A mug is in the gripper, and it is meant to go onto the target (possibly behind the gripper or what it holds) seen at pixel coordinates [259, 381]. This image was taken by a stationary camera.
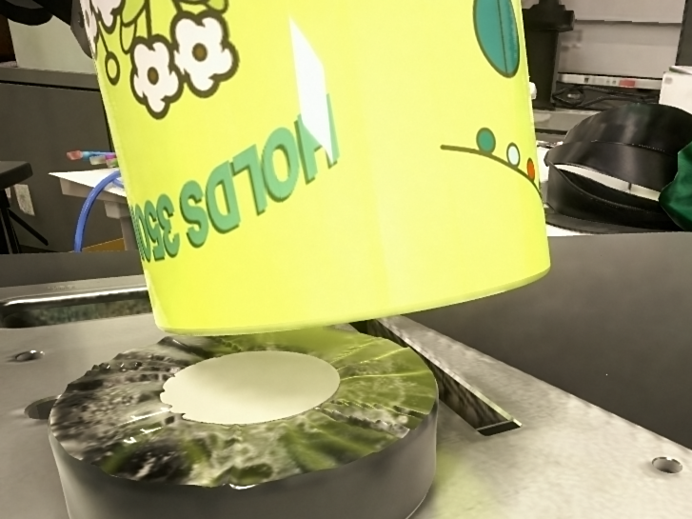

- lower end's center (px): (363, 293)
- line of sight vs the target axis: 65.3 degrees
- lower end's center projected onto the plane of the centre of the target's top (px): (364, 340)
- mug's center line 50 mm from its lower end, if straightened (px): (359, 51)

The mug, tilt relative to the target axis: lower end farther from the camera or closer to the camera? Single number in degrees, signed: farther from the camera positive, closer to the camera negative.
-12.2

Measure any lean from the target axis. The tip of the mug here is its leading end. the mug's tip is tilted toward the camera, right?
yes

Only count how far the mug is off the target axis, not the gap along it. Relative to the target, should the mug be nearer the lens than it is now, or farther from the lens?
Nearer

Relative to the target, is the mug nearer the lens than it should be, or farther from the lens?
Farther

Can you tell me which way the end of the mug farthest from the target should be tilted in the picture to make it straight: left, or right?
Right
